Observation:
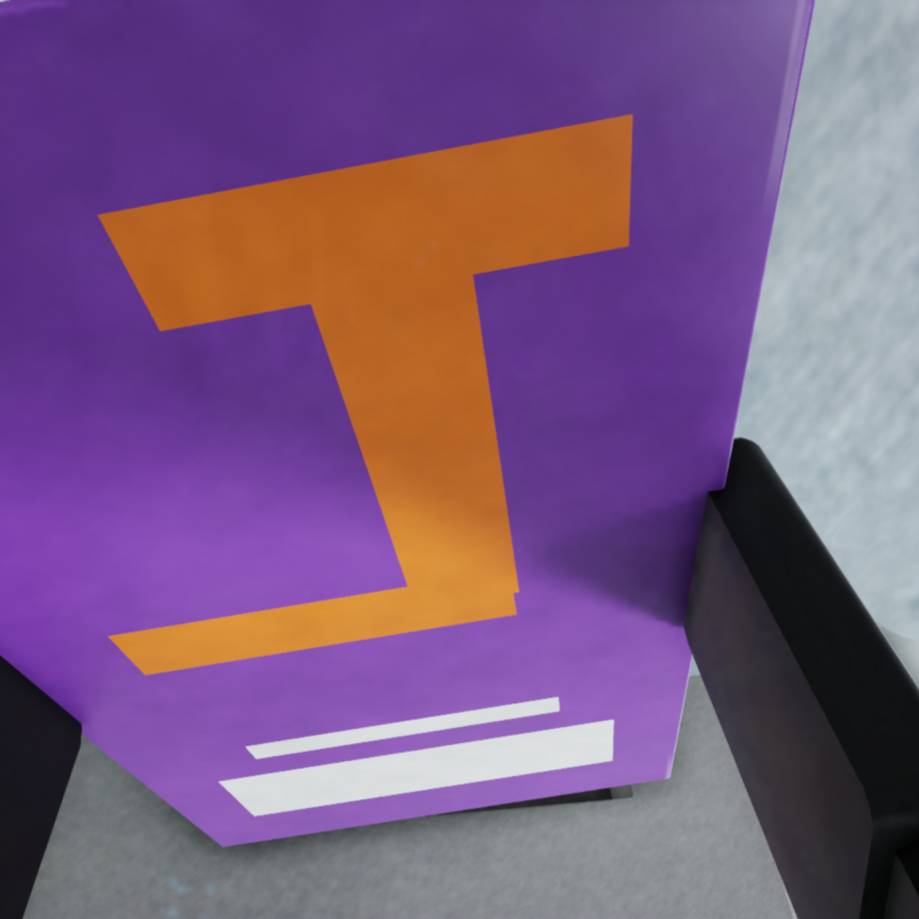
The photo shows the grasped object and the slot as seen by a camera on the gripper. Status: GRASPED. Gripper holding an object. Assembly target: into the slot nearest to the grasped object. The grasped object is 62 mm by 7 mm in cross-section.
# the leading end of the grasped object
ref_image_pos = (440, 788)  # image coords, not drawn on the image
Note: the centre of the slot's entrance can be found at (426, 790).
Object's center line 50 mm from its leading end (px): (368, 625)
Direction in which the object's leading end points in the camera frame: [0.14, 0.57, 0.81]
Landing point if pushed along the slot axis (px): (439, 821)
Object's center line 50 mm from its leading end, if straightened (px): (446, 599)
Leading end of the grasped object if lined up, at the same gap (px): (426, 756)

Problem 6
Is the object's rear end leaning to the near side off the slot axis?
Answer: Yes

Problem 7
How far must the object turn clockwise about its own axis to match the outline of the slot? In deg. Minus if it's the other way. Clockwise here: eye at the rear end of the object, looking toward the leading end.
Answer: +1

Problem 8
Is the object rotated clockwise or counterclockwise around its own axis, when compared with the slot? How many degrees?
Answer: Counterclockwise, 1°

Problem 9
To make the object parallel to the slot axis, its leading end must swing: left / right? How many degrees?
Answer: Left, 8°

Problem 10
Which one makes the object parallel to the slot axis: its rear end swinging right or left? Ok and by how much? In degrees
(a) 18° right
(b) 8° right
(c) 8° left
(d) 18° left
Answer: b

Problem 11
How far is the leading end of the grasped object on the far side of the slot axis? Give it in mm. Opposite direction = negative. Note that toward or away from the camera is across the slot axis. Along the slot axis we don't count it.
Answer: -4.5

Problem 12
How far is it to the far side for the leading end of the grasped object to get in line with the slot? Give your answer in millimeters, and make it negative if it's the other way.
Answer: +4.5
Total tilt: 9°
